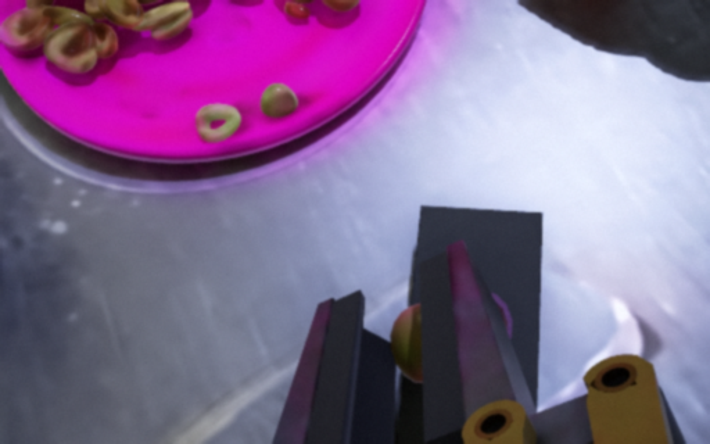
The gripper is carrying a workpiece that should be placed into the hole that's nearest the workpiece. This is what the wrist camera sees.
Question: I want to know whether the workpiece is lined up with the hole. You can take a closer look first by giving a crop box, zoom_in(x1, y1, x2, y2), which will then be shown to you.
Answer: zoom_in(250, 154, 540, 444)
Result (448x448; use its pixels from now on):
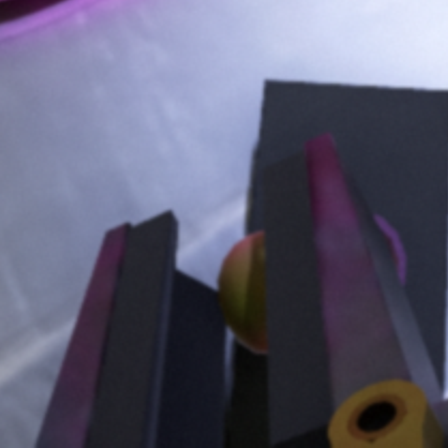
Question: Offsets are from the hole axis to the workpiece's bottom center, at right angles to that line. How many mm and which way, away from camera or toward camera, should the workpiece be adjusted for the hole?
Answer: 8 mm away from the camera.
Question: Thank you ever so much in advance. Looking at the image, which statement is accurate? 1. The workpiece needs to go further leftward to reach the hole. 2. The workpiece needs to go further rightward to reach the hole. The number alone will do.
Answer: 2
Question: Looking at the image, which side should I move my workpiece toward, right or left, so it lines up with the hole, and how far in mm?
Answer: Right, 13 mm
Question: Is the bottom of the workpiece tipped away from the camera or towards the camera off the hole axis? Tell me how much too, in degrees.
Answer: Away, 2 degrees
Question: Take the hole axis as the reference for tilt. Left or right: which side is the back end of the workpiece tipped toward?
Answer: Left
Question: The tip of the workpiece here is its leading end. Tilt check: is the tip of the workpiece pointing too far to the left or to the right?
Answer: right
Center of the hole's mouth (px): (348, 275)
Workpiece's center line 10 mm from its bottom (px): (264, 278)
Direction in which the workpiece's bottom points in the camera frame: [0.21, 0.39, 0.90]
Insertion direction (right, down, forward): [0.13, 0.42, 0.90]
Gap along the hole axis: 19 mm
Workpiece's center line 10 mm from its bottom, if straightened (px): (269, 275)
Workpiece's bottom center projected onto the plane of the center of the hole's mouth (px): (277, 323)
